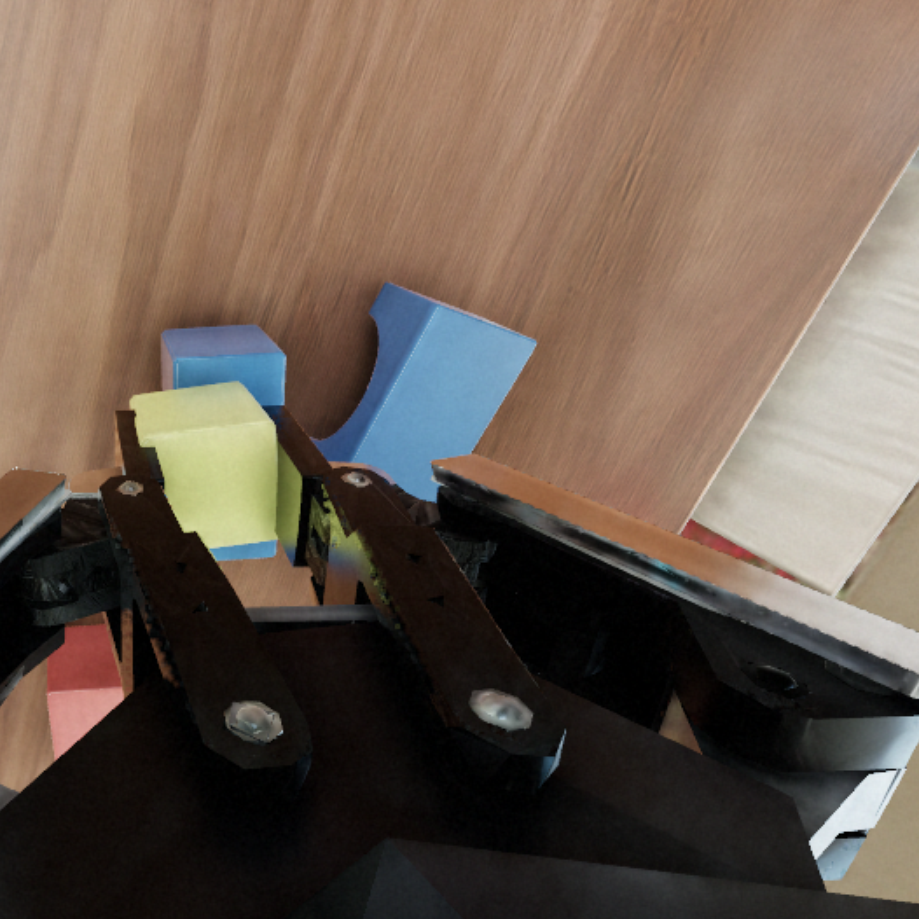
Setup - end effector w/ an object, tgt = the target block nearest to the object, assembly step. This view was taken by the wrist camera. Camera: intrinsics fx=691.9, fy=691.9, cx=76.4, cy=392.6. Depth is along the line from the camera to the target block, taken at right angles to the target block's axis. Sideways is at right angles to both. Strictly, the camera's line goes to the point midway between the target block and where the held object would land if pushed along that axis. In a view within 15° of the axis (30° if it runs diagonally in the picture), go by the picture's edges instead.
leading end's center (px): (191, 439)
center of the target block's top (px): (228, 464)
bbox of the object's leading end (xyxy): [128, 378, 251, 497]
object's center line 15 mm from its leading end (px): (202, 462)
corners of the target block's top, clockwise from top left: (173, 358), (288, 352), (277, 559), (175, 565)
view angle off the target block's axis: 29°
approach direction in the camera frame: [-0.01, -0.35, 0.94]
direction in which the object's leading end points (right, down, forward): [-0.01, -0.30, 0.95]
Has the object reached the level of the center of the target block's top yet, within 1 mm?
yes
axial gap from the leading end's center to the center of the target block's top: 1.0 mm
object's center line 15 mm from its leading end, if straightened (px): (201, 465)
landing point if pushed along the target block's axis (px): (190, 438)
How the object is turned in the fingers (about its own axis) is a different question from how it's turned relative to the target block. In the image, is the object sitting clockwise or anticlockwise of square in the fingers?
anticlockwise
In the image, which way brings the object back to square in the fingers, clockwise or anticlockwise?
clockwise
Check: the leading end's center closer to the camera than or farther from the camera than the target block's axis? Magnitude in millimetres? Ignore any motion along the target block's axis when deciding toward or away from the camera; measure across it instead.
11.5 mm closer
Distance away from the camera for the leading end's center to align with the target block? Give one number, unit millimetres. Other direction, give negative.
11.5
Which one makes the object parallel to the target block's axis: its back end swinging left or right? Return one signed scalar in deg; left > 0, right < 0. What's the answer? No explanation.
1
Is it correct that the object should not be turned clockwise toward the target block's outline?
No
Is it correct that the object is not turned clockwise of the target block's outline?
Yes
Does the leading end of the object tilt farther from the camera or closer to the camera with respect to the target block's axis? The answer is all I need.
farther
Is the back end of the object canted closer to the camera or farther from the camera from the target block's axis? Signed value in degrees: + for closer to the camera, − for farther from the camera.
3
